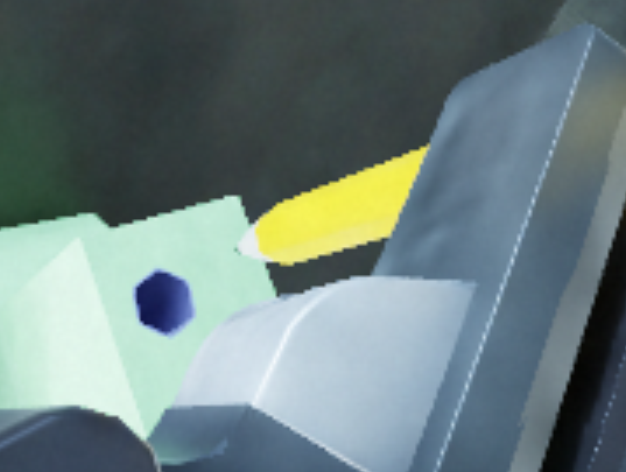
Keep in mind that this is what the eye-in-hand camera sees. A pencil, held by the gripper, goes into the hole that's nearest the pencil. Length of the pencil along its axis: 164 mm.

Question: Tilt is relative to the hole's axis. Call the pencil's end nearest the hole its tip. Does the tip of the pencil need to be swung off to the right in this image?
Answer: No.

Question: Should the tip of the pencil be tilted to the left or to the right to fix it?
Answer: The tip should be tilted to the left.

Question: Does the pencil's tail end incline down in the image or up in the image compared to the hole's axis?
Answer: down

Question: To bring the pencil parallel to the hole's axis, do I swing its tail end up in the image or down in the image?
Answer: up
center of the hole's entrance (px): x=164, y=302
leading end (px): x=237, y=249
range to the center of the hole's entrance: 19.6 cm
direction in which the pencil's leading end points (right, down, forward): [-0.46, 0.33, 0.82]
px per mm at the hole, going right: 6.2
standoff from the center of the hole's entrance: 23.6 mm
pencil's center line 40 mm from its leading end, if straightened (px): x=398, y=134
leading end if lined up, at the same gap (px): x=236, y=250
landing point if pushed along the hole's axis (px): x=164, y=302
